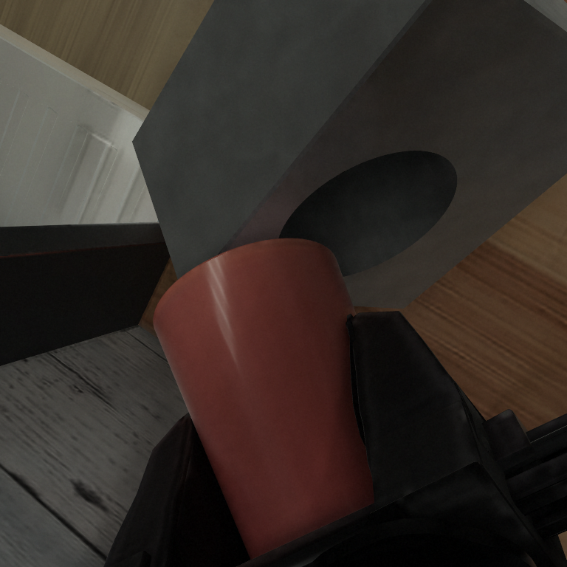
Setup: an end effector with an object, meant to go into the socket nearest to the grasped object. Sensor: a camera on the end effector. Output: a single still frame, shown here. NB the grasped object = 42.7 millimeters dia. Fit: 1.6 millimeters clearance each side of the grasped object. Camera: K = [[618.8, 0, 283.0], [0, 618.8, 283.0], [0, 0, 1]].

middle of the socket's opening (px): (367, 222)
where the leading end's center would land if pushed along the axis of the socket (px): (235, 266)
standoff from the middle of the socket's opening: 9 mm
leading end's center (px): (247, 297)

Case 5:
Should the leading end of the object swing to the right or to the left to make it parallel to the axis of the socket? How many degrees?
0.3 degrees left
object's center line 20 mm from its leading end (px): (278, 377)
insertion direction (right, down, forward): [-0.35, -0.81, 0.47]
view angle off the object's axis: 62.0 degrees
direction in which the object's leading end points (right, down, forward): [-0.34, -0.81, 0.47]
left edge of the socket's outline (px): (280, 263)
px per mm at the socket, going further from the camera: 2.2

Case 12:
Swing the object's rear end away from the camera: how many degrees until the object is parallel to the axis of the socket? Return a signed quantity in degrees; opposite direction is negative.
-0.2
